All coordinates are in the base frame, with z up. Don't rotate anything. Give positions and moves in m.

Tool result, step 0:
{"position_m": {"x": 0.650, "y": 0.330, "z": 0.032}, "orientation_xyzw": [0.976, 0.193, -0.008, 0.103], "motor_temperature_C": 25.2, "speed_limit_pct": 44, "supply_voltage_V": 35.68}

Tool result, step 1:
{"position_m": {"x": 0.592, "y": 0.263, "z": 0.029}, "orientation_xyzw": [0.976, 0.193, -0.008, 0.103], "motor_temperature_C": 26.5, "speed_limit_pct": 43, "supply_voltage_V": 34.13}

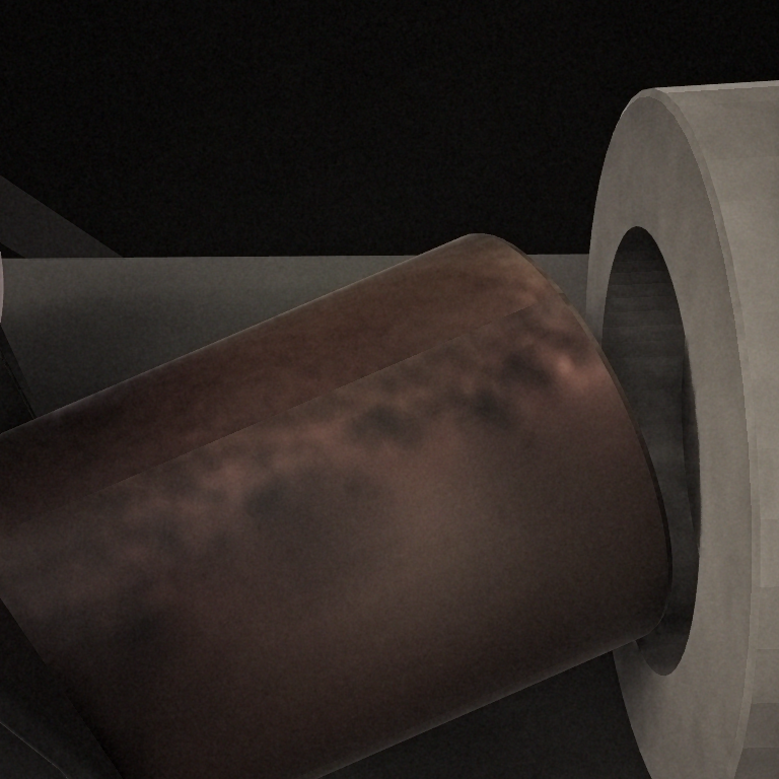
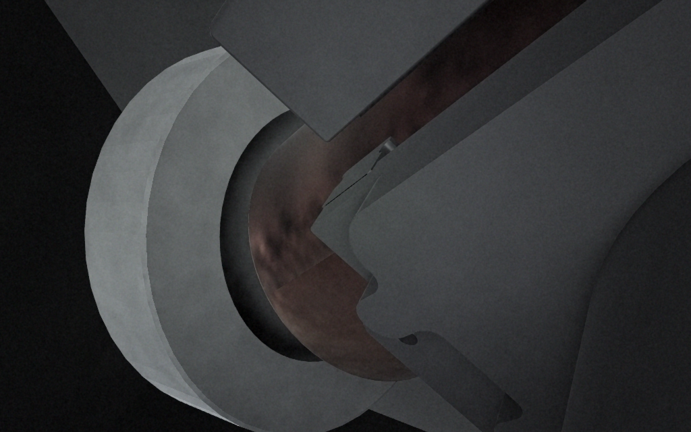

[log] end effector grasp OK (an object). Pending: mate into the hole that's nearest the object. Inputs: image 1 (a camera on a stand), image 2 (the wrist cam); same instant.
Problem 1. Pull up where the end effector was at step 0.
{"x": 0.650, "y": 0.330, "z": 0.032}
